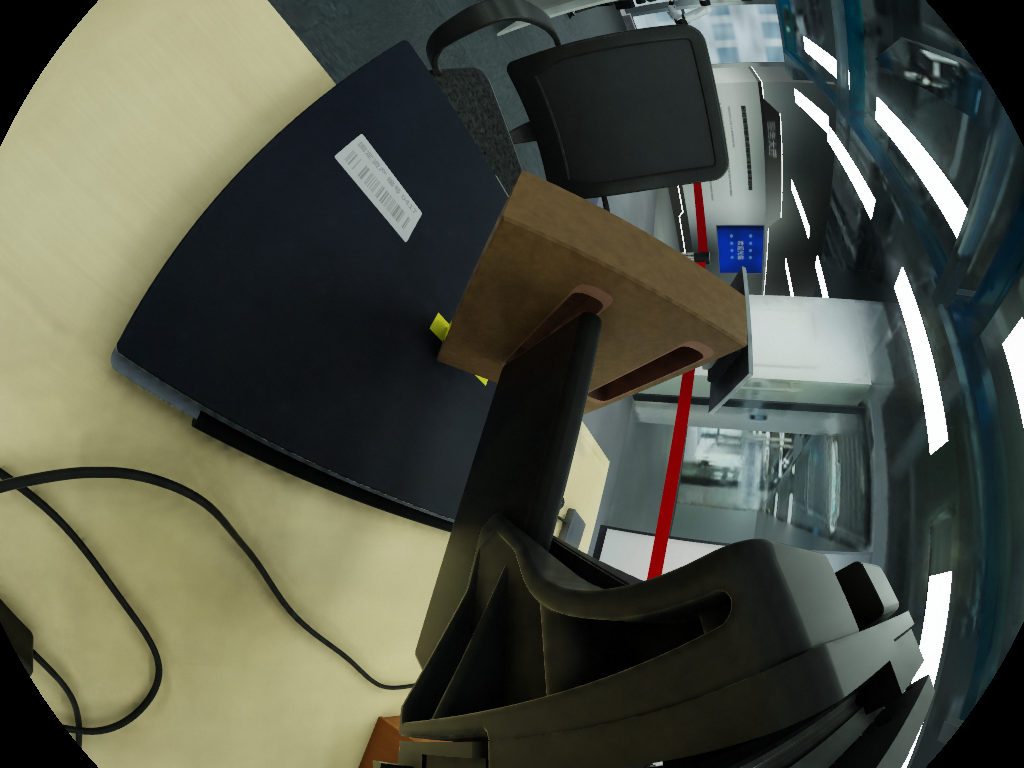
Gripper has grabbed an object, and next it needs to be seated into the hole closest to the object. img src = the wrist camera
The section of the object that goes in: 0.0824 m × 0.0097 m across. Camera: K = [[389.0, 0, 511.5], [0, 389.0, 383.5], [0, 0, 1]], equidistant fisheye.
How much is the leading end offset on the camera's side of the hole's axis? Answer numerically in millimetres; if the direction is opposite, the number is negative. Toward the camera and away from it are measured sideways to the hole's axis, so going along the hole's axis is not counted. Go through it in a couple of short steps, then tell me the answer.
Leading end at [545, 343], hole at [545, 339]
Gap along the axis ≈ 0.6 mm
Pushed straight in, it lands at [545, 342]
Its miss has a component of 3.0 px away from the camera
Scale that way ≈ 1.02 px/mm
Offset = 3.0 / 1.02 = 2.9 mm
Final answer: -2.9

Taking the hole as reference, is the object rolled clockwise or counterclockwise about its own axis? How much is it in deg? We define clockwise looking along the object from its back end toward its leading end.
clockwise, 5°

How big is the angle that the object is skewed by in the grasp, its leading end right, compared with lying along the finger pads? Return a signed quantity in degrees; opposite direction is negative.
0

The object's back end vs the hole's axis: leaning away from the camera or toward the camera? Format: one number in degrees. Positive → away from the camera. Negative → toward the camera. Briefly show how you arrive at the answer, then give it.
If it were straight, the object would be seen about 63° from end-on
It's seen about 63° from end-on
Its back end leans 63 - 63 = 0°
Final answer: 0
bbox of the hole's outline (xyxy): [505, 294, 603, 369]
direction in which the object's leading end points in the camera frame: [0.27, -0.90, 0.35]
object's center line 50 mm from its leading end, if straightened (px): [517, 448]
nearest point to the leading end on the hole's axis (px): [545, 340]
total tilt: 1°
